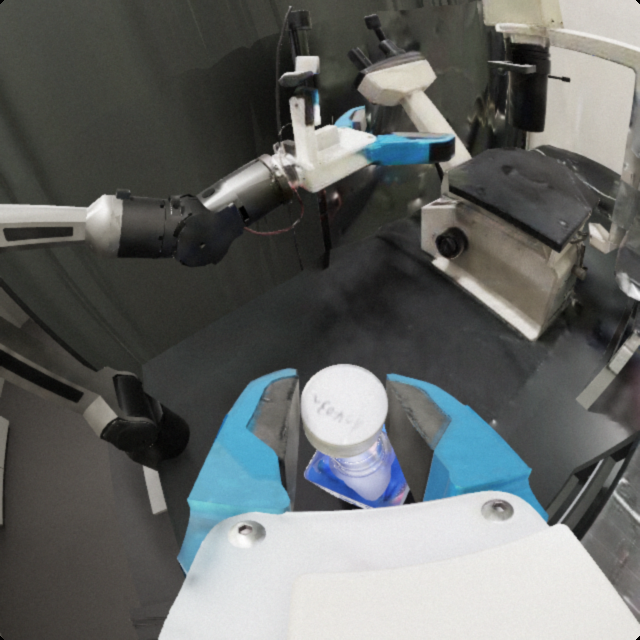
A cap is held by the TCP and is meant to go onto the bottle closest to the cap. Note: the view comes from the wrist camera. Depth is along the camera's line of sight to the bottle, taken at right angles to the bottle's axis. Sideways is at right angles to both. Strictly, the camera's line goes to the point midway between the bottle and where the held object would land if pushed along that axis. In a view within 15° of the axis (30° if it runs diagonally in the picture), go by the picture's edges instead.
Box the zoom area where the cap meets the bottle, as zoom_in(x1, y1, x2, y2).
zoom_in(270, 360, 400, 490)
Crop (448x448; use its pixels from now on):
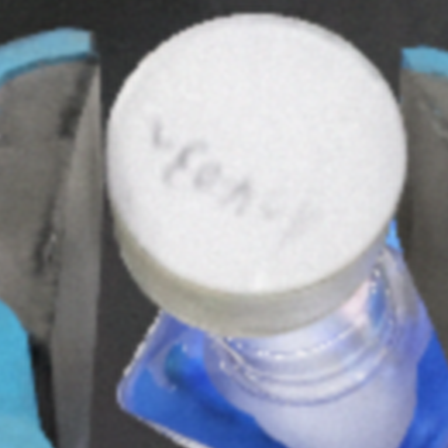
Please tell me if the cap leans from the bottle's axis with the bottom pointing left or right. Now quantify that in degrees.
Left, 9 degrees
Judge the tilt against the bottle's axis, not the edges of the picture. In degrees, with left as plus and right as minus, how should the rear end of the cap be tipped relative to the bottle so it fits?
+9°
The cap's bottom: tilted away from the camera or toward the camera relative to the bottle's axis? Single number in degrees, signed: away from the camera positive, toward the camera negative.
8
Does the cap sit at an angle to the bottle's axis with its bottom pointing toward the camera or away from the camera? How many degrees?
Away, 8 degrees
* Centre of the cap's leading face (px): (251, 203)
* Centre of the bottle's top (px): (284, 269)
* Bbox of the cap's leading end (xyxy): [113, 77, 390, 338]
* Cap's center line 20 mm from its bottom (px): (254, 157)
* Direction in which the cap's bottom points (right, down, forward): [0.05, 0.59, 0.81]
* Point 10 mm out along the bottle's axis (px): (275, 252)
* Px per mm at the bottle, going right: 5.8
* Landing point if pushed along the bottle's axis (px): (284, 269)
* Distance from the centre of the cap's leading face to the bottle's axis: 0.1 mm
